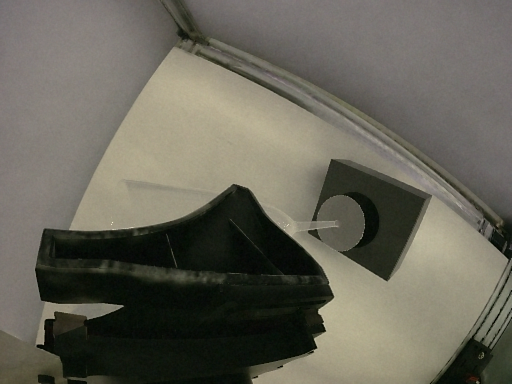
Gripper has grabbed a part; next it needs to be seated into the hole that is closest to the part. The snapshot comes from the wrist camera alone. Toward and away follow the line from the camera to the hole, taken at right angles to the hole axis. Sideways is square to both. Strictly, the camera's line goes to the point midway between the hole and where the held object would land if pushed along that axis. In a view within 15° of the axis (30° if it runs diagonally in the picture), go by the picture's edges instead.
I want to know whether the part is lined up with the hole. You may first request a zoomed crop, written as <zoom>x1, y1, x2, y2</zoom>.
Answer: <zoom>250, 150, 420, 320</zoom>
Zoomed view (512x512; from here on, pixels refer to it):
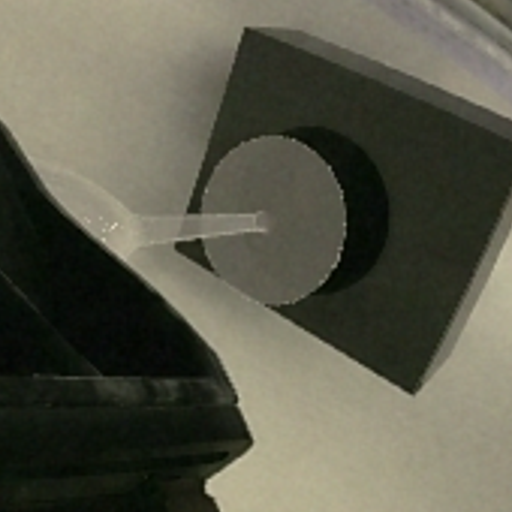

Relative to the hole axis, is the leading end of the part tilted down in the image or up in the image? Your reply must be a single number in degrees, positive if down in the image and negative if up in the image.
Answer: 7

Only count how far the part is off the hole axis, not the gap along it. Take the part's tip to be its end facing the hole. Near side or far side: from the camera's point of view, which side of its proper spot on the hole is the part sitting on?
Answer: Far side

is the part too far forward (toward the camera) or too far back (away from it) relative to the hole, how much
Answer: too far back, 12 mm

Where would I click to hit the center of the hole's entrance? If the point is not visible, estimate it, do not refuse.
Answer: (310, 211)

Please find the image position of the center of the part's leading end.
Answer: (270, 220)

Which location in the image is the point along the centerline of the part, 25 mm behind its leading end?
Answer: (231, 224)

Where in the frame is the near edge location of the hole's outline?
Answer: (383, 183)

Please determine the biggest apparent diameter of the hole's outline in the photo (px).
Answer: 169

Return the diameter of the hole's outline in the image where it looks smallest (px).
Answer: 149

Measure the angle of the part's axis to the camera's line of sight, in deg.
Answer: 30

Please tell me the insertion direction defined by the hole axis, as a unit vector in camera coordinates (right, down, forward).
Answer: [0.72, -0.07, 0.69]

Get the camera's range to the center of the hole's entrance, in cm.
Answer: 27.3 cm

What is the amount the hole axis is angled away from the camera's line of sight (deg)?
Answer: 27

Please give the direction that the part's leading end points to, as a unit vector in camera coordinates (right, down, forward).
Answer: [0.74, 0.05, 0.67]

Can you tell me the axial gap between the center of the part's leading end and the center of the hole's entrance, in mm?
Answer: 7

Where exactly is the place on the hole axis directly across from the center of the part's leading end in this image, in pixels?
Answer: (301, 215)

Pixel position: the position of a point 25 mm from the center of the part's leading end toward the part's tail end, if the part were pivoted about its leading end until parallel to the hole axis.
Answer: (233, 234)

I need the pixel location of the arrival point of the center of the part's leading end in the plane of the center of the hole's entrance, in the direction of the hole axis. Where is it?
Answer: (280, 217)
